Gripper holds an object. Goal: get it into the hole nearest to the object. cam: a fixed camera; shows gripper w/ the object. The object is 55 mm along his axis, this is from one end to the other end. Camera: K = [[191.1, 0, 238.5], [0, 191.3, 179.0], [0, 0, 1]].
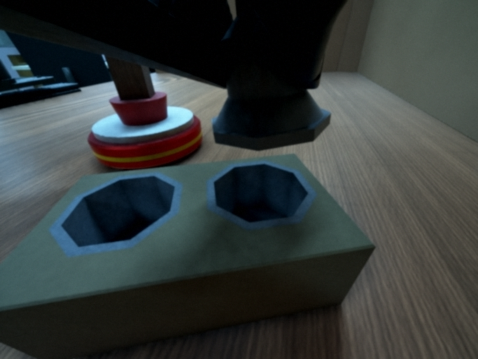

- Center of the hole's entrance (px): (258, 187)
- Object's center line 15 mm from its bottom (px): (265, 78)
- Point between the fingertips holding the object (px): (268, 68)
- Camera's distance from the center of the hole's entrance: 8.3 cm
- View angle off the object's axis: 72 degrees
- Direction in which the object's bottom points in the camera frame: [0.12, 0.84, 0.53]
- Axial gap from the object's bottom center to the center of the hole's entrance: 26.8 mm
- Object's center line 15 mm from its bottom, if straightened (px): (269, 78)
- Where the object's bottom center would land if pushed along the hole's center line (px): (263, 188)

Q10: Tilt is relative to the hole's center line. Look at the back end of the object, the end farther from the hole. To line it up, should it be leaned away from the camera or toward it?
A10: Toward it

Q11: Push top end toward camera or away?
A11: toward

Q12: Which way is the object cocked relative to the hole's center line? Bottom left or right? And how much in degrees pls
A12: 5 degrees right
